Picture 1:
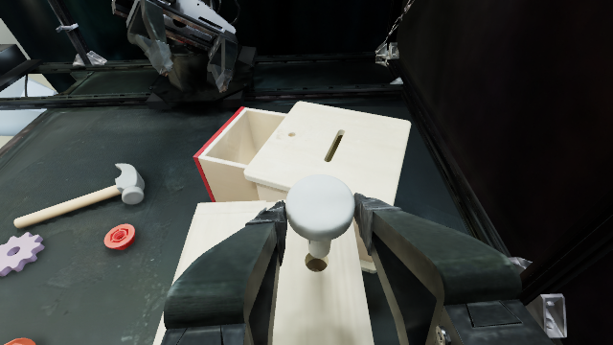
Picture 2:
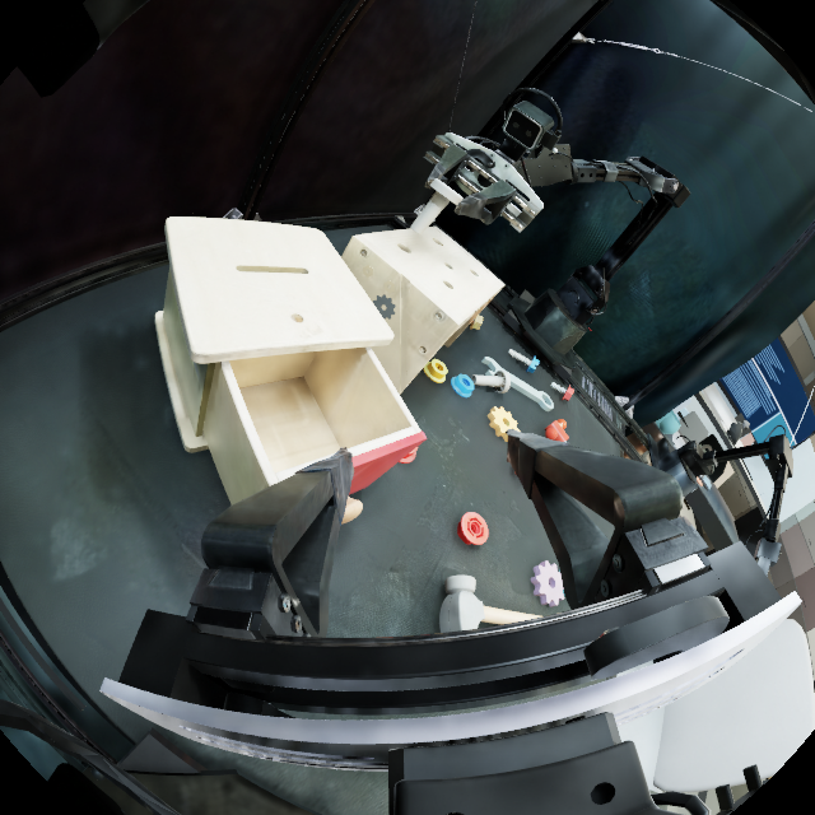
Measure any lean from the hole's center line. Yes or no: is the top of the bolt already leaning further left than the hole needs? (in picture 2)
no
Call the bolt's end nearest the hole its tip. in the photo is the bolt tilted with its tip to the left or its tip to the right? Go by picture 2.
left
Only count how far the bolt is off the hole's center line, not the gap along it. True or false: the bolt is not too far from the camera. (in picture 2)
False
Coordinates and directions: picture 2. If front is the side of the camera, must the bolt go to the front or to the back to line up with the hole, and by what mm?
To the front, 3.4 mm.
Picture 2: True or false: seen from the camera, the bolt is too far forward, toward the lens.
False
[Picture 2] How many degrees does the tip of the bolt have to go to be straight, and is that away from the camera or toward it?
7°, away from the camera
